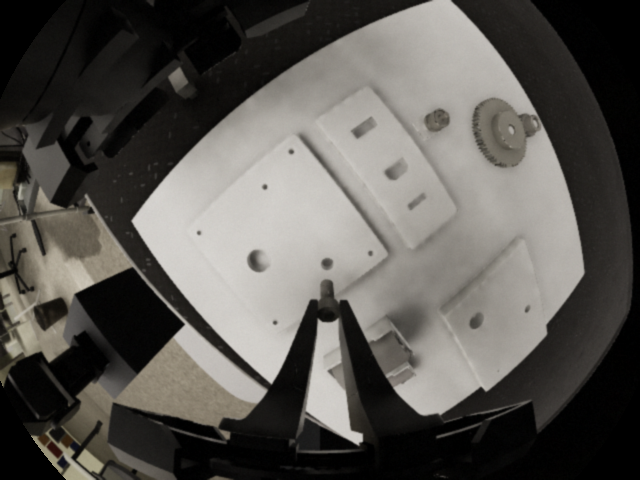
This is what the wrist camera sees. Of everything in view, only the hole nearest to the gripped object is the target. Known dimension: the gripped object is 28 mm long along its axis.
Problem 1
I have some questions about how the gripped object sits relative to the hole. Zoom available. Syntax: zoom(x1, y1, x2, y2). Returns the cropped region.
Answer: zoom(270, 230, 370, 330)
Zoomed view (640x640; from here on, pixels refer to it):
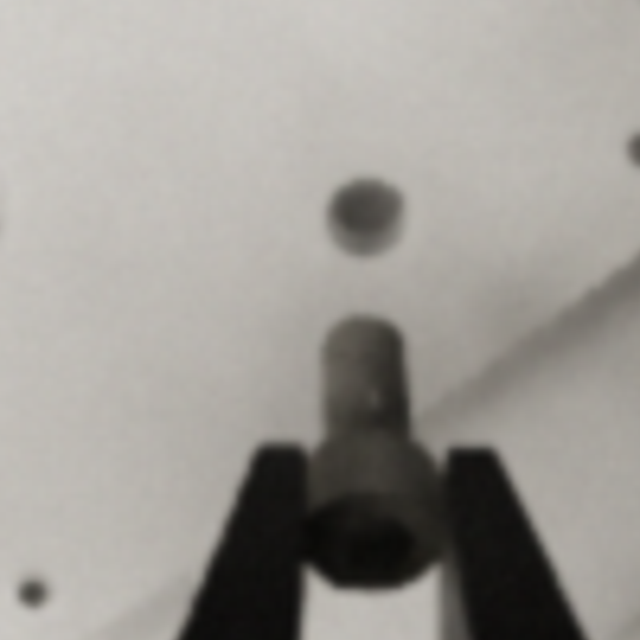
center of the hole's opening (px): [367, 218]

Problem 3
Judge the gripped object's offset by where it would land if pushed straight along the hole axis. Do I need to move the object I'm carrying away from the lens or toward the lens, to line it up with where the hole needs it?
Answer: I need to move it toward the lens.

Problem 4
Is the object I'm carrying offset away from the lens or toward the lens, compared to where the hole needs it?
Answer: It's offset away from the lens.
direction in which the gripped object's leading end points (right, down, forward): [-0.01, -0.45, 0.89]
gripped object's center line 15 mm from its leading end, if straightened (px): [367, 403]
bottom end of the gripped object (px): [362, 345]
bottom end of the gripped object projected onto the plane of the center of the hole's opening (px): [357, 281]

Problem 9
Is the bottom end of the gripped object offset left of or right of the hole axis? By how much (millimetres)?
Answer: 2 mm left
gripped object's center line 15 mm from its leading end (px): [368, 442]

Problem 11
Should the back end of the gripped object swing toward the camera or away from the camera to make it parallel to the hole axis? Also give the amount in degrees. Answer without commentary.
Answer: 16° toward

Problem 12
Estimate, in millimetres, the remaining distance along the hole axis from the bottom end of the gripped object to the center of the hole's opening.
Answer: Hard to tell at this size: probably 11 to 29 mm. A closer look would help.
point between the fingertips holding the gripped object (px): [358, 469]
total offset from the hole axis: 7 mm
